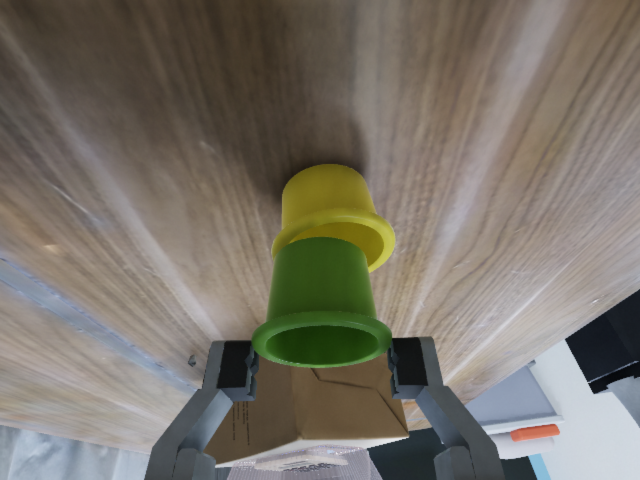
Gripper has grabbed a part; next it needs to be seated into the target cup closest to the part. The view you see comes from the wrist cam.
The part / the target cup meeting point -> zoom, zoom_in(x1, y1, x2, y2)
zoom_in(210, 170, 450, 410)
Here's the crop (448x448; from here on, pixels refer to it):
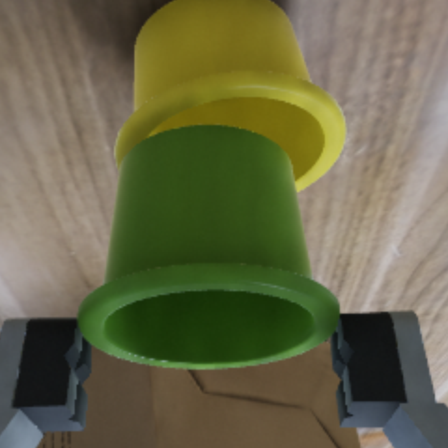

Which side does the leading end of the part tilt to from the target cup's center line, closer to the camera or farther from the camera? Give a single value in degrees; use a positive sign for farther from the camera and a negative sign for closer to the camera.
1

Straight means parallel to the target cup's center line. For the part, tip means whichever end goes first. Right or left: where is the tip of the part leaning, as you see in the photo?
right

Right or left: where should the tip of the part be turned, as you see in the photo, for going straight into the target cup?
left

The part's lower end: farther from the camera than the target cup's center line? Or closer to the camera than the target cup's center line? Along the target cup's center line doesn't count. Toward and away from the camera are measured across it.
Closer

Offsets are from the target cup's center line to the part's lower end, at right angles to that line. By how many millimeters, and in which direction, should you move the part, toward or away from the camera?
3.5 mm away from the camera

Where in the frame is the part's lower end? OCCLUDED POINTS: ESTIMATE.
(205, 174)

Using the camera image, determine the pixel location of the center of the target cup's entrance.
(232, 157)

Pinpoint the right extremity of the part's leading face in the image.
(292, 168)

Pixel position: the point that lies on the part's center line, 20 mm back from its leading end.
(207, 255)

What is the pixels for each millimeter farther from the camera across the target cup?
2.3

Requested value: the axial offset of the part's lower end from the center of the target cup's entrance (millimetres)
5.6

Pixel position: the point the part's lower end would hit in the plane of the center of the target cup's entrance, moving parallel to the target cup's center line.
(203, 153)

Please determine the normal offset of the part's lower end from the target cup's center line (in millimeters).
7.5
